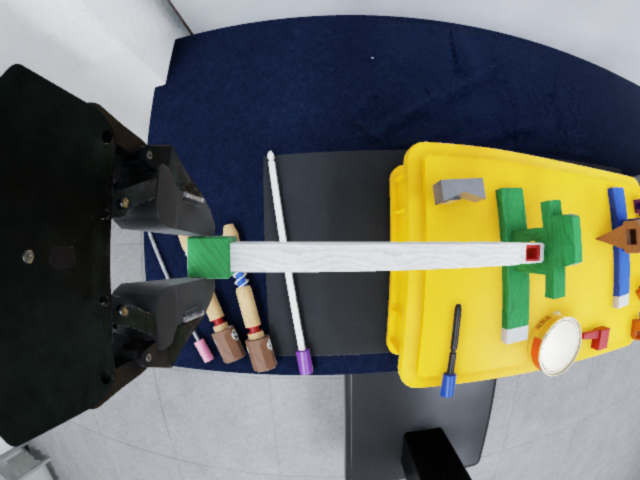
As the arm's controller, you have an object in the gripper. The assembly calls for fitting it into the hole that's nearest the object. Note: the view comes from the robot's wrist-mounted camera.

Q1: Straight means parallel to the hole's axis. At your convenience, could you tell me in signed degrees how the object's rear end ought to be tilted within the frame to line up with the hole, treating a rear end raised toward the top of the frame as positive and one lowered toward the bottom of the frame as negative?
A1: -4°
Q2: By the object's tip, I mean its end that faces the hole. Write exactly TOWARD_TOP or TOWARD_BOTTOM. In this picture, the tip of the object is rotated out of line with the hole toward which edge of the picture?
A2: TOWARD_BOTTOM
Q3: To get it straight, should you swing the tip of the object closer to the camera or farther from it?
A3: closer
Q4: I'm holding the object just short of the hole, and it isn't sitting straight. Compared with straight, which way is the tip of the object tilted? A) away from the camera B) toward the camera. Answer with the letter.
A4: A
